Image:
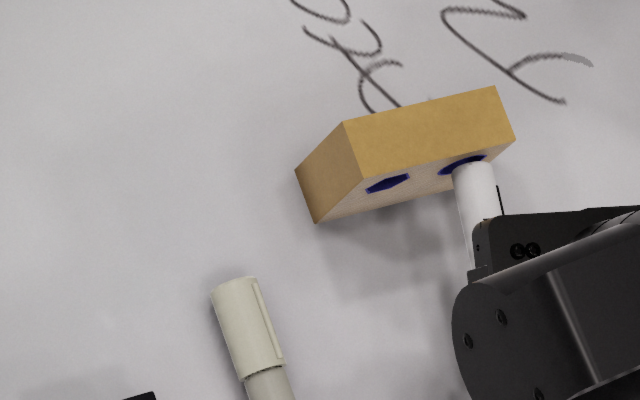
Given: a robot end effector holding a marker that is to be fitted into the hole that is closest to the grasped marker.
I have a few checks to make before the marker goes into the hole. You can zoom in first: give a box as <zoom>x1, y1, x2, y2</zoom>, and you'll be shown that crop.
<zoom>410, 130, 510, 230</zoom>
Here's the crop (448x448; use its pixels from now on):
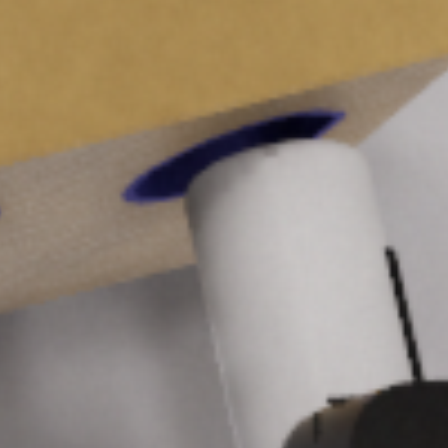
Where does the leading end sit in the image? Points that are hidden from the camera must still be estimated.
(272, 167)
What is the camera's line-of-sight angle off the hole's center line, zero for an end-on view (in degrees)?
78°
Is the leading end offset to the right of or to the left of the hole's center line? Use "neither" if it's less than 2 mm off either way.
right
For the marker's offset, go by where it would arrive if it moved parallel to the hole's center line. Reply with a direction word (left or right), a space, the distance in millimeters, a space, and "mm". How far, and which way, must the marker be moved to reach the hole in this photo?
left 2.8 mm
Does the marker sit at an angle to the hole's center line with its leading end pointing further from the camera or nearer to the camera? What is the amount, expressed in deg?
further, 6°
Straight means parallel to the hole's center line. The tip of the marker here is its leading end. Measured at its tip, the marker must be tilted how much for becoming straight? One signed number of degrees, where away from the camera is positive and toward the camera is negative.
-6°
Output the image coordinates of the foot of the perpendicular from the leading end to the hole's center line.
(245, 183)
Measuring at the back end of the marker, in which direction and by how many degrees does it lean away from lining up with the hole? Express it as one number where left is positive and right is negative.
+8°
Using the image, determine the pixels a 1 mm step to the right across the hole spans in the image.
11.1
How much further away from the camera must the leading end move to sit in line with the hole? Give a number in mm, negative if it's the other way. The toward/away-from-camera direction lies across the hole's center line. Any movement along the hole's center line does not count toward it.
2.2
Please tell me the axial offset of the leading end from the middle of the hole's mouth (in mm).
2.8 mm
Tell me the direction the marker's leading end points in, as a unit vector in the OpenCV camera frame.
[-0.18, -0.93, 0.31]
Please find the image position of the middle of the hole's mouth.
(234, 155)
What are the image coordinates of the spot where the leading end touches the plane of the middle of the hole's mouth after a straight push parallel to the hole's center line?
(261, 139)
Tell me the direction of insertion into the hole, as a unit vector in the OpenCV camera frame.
[-0.34, -0.92, 0.22]
